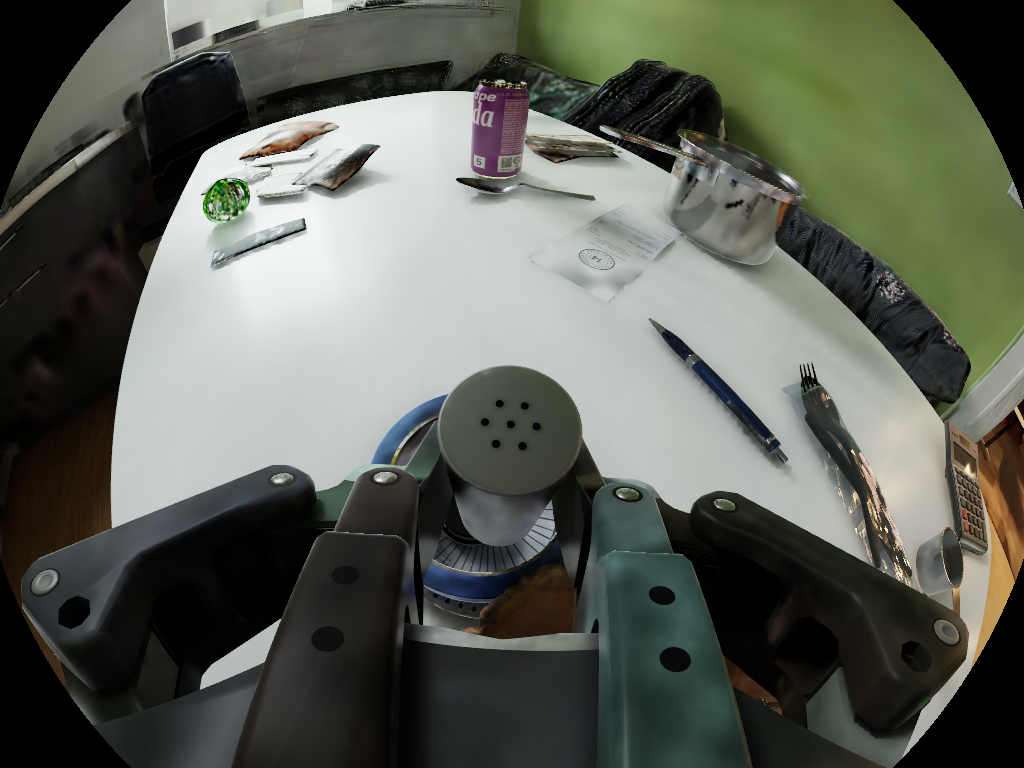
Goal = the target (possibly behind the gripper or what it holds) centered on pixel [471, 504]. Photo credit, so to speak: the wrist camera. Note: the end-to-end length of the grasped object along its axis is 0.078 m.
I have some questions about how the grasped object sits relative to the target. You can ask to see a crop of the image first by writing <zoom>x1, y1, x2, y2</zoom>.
<zoom>340, 300, 640, 600</zoom>
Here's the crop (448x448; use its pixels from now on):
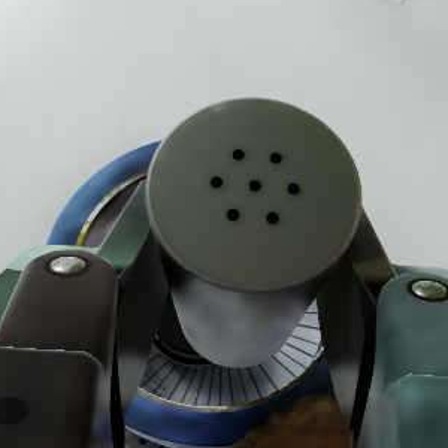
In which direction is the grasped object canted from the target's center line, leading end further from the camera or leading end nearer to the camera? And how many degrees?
further, 5 deg
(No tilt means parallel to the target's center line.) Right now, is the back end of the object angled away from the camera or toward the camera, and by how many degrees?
Toward the camera, 5 degrees
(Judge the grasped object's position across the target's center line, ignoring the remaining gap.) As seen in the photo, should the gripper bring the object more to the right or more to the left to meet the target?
It should bring it more to the left.
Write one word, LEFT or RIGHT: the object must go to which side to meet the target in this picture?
LEFT
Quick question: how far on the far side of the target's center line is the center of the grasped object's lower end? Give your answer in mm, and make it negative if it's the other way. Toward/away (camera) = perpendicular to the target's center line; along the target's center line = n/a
-5
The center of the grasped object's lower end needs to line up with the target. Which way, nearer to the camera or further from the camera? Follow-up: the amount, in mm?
further, 5 mm
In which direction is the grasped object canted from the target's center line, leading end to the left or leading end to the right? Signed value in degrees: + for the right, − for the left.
1
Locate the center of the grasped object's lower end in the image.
(237, 311)
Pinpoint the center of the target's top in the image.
(196, 305)
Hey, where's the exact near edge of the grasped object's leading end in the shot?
(233, 367)
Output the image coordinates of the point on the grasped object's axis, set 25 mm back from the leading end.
(240, 286)
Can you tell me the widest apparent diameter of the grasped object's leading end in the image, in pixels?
116 px
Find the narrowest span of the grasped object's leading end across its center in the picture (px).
110 px
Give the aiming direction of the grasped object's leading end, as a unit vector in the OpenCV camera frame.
[-0.07, 0.53, 0.84]
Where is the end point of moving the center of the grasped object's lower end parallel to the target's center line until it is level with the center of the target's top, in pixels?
(234, 324)
